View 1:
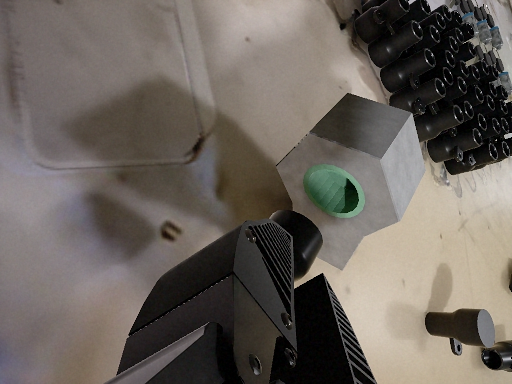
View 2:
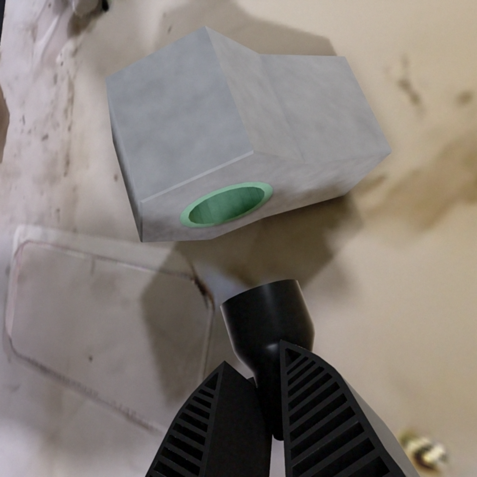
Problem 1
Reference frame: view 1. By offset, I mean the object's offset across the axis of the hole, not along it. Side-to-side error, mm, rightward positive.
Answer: -2.5 mm
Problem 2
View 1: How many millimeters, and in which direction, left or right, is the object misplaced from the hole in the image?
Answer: 2.5 mm, left
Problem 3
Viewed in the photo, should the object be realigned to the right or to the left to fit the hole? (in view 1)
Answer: Right
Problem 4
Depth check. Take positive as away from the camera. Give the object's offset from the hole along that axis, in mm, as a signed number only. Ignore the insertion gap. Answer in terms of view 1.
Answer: +2.3
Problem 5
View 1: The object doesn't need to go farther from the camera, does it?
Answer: No, it doesn't.
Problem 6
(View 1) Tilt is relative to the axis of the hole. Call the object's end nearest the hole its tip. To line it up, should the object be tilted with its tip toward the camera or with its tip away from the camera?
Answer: Tilt it 3° with its tip toward the camera.
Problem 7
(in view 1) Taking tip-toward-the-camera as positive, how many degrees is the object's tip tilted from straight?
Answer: -3 degrees
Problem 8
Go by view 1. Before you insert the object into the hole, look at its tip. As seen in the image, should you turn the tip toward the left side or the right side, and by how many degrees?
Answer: The right side, 3 degrees
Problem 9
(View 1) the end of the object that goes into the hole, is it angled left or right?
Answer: left
